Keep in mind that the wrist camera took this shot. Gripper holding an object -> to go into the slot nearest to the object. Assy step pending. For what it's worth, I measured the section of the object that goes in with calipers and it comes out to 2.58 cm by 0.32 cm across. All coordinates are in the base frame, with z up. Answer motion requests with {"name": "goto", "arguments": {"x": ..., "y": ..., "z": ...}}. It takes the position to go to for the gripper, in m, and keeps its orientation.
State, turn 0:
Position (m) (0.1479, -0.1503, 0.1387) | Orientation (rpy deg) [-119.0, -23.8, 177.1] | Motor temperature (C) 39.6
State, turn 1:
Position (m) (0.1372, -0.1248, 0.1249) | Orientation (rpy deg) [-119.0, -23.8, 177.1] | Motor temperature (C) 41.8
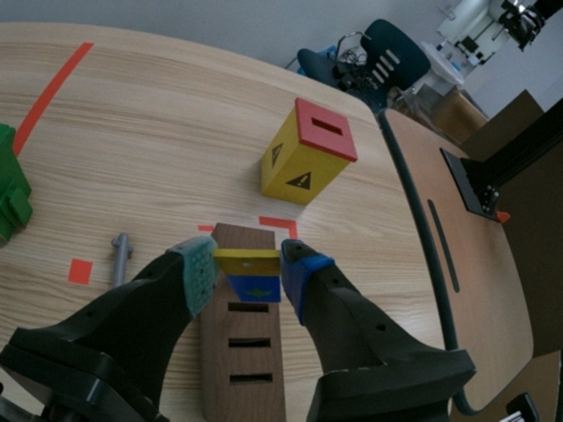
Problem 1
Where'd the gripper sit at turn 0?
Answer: (0.1479, -0.1503, 0.1387)
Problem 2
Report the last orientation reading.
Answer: [-119.0, -23.8, 177.1]
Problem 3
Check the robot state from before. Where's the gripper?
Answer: (0.1372, -0.1248, 0.1249)
